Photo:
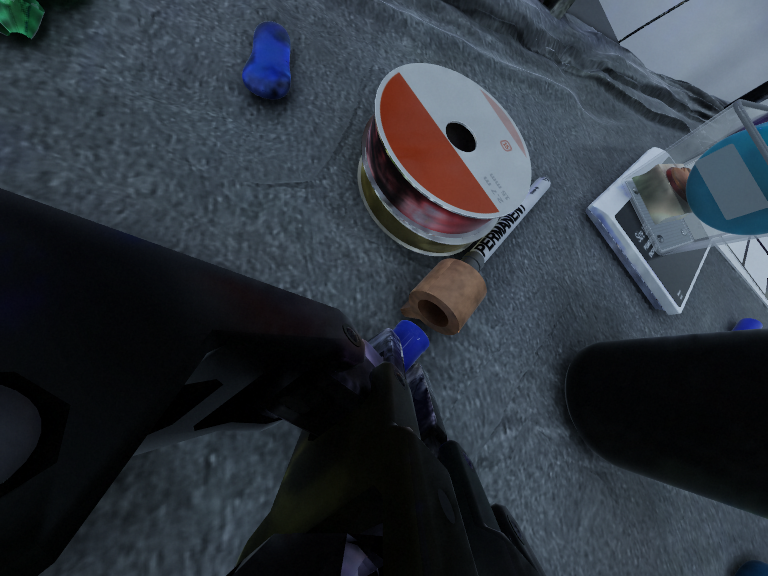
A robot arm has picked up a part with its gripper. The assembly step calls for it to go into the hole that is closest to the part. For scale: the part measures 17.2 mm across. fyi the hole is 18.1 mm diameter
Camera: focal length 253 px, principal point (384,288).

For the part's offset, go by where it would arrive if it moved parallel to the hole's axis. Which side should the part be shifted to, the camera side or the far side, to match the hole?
The far side, 1.7 mm.
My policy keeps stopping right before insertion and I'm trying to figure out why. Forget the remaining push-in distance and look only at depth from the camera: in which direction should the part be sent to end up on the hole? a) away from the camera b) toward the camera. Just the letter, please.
a
